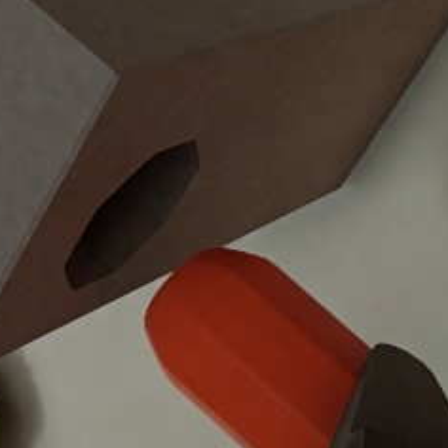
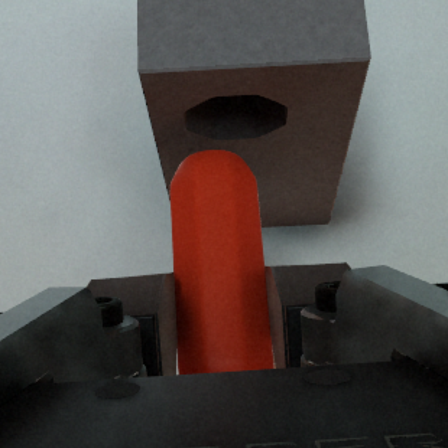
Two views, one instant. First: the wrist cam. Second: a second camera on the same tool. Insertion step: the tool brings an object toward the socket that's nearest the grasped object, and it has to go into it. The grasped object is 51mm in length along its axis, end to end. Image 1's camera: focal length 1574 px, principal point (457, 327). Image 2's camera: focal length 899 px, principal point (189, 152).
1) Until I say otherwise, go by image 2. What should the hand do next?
Swing the object's back end 4° further from the camera, pivoting on its leading end. Move the object 5 mm to the right and 3 mm nearer to the camera. Then push it straight in.

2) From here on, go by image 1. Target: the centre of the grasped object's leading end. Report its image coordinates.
(180, 286)

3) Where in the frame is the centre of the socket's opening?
(134, 215)

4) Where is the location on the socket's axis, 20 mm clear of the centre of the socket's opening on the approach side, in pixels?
(263, 327)

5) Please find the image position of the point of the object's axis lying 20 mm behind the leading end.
(304, 396)

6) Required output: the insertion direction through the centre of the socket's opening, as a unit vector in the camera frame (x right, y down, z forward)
[-0.76, -0.65, 0.11]

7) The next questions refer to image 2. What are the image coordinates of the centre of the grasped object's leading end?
(211, 162)

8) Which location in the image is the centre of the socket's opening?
(235, 118)

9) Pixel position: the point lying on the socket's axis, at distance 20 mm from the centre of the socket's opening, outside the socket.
(240, 209)

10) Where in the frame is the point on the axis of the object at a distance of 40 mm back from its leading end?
(225, 352)

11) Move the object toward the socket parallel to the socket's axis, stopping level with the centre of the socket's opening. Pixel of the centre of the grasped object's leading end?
(210, 126)

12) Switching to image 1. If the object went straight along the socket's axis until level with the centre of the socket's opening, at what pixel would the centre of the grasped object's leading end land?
(130, 242)
